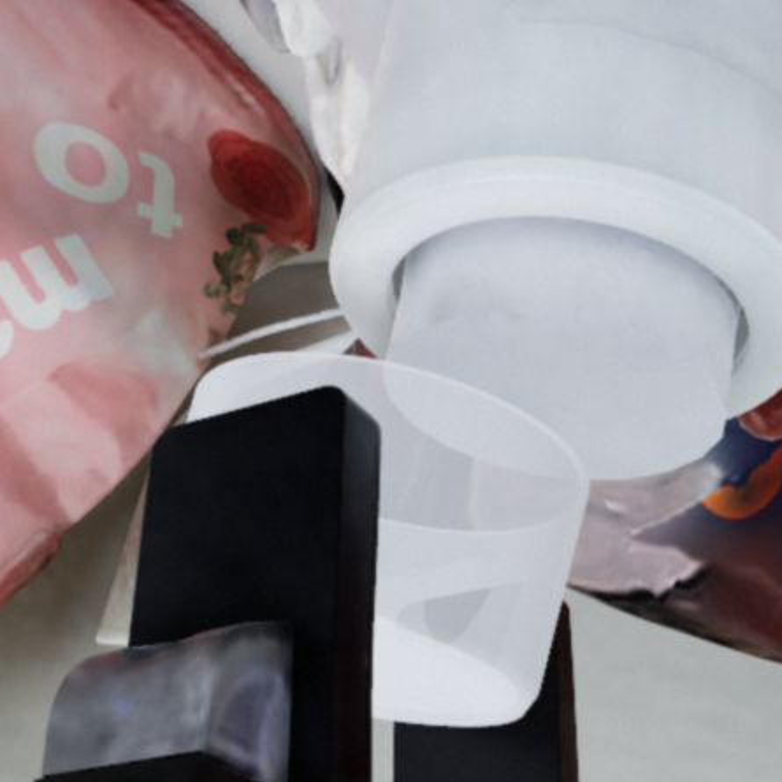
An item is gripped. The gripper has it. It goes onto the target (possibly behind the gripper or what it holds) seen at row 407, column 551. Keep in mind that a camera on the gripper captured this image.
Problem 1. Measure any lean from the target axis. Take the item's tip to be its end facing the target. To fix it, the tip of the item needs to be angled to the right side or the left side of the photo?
It needs to be angled to the left side.
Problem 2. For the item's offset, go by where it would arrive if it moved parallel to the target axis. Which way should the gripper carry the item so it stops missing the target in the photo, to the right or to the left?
It should carry it to the right.
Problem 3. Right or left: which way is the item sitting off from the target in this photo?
left
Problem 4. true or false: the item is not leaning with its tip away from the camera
true
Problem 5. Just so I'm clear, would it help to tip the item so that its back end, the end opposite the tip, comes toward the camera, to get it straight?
Yes
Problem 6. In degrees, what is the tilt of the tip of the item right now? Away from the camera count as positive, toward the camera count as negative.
-2°
